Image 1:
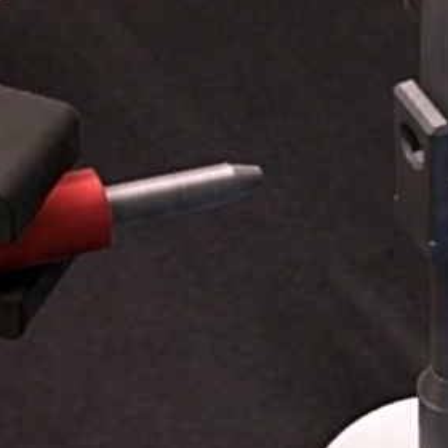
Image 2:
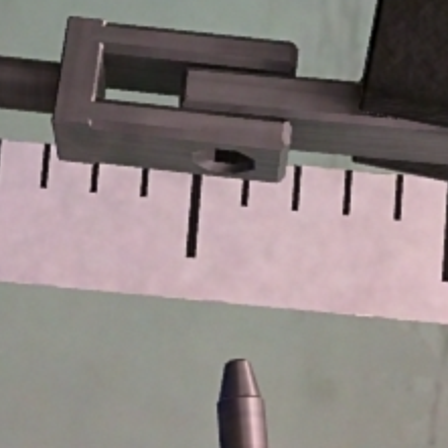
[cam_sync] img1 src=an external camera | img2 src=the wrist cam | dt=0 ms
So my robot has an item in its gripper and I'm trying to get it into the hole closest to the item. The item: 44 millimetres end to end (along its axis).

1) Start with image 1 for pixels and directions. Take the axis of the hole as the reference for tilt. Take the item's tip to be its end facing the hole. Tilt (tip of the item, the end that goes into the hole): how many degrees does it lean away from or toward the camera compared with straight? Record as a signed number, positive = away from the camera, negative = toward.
7.7°
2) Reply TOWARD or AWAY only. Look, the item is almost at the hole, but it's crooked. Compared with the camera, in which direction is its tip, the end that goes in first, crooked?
AWAY
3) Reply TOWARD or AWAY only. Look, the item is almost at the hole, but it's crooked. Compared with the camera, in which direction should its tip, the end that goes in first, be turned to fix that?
TOWARD
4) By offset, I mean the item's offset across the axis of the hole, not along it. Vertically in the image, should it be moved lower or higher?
Lower
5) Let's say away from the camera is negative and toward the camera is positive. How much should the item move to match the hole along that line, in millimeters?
-2 mm
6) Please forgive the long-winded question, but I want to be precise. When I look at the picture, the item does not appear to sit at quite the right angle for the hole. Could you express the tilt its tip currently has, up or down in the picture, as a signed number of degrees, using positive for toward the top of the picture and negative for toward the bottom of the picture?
-6.9°
